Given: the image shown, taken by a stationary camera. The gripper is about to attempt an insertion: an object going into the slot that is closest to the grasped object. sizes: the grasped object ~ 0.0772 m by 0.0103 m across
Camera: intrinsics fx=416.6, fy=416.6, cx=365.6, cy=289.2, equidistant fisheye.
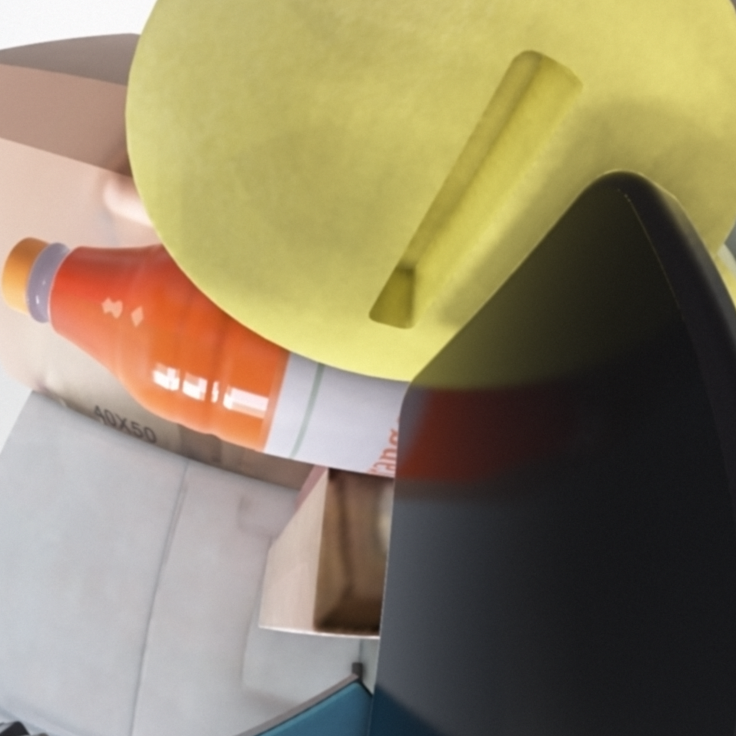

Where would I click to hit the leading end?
(499, 309)

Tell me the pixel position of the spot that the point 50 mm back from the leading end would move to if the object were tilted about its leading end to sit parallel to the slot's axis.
(513, 599)

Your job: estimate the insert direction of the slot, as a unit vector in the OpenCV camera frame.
[0.10, -0.77, 0.63]

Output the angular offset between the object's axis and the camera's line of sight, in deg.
54°

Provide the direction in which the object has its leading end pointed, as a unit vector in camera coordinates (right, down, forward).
[0.10, -0.77, 0.63]

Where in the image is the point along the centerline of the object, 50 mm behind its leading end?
(512, 599)

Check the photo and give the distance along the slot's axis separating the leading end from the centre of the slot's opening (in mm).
19.2 mm

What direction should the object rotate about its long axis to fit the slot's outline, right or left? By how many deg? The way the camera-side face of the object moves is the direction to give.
left, 1°

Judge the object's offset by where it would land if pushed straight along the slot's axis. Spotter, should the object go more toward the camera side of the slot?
Yes

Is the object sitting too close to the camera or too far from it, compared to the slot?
Too far

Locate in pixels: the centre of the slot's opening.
(453, 226)

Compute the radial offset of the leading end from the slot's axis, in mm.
8.7 mm
